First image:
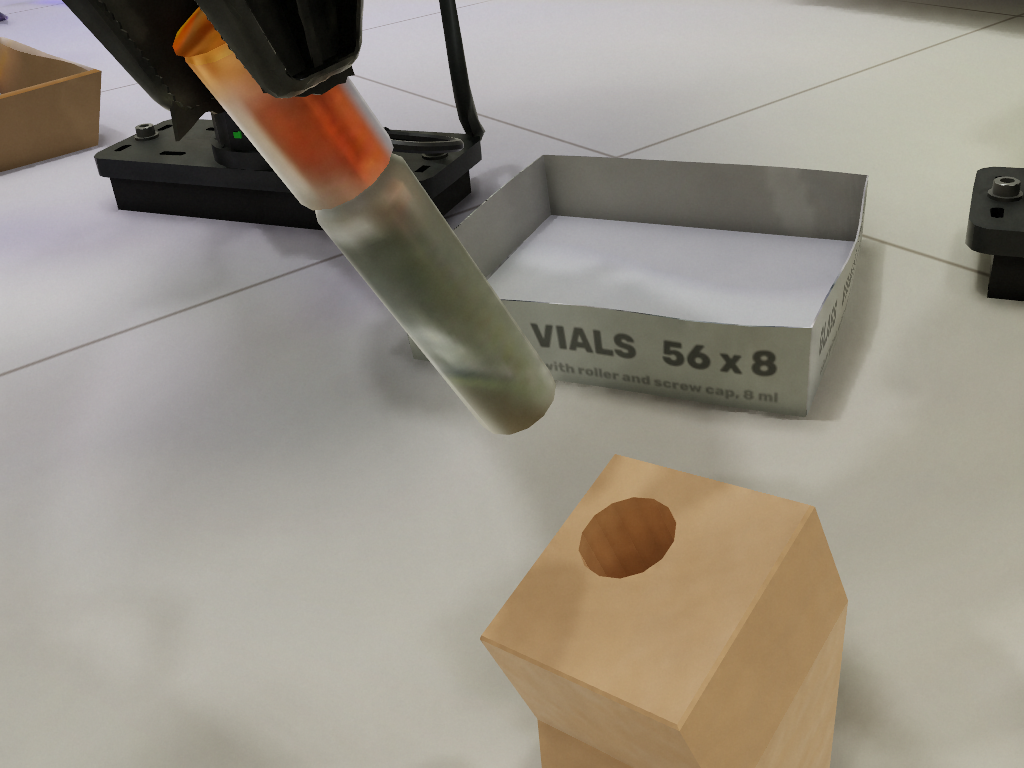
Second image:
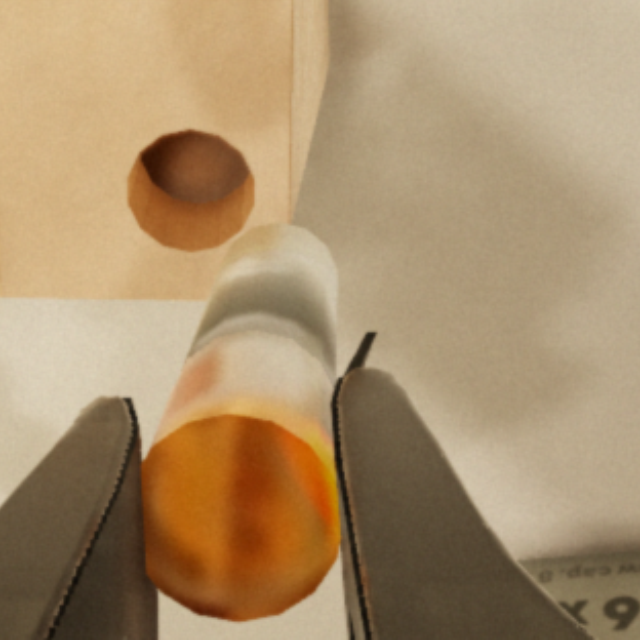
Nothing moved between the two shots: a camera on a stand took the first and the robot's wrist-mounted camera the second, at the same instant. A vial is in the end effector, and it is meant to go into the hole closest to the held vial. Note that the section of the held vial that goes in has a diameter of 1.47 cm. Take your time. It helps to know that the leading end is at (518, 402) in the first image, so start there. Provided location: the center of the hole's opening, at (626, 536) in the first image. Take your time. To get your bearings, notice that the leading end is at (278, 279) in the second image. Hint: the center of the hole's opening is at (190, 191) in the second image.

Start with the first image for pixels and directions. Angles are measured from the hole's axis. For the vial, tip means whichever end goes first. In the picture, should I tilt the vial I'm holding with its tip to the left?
Yes
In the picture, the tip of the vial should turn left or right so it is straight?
left
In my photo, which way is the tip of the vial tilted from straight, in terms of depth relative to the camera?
Away from the camera
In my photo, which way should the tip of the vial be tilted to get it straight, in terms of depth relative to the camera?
Toward the camera
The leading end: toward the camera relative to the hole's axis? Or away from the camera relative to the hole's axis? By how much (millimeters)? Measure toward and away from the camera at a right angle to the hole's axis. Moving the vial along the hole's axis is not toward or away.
away, 11.1 mm
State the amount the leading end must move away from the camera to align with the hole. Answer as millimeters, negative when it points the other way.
-11.1
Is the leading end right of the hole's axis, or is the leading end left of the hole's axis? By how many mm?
left, 5.3 mm
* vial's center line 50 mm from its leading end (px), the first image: (361, 191)
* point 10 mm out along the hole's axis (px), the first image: (607, 500)
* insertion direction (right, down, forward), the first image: [0.39, 0.71, 0.59]
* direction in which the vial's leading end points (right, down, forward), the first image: [0.44, 0.59, 0.68]
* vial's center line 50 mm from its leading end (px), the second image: (256, 398)
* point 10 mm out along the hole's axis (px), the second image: (187, 214)
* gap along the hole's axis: 29.0 mm
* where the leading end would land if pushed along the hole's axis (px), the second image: (277, 205)
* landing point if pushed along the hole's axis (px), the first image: (579, 511)
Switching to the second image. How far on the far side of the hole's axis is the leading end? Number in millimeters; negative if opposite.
1.1
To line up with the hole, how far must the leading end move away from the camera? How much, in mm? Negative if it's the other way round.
-1.1
